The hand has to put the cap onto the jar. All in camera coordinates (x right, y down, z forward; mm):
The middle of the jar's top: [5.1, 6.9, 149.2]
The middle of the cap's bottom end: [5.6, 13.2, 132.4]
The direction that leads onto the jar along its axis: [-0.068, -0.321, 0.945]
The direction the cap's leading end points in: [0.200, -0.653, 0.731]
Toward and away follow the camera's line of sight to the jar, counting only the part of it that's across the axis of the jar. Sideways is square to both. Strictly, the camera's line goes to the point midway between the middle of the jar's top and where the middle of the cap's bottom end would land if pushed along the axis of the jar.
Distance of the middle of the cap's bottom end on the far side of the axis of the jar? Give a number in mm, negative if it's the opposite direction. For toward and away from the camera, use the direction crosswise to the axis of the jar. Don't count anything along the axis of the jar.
0.3
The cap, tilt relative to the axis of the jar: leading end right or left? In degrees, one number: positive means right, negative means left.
20
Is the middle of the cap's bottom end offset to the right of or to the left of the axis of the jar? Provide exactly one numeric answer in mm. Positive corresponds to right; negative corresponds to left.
-0.9
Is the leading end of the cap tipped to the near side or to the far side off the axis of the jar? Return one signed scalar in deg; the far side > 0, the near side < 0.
-19
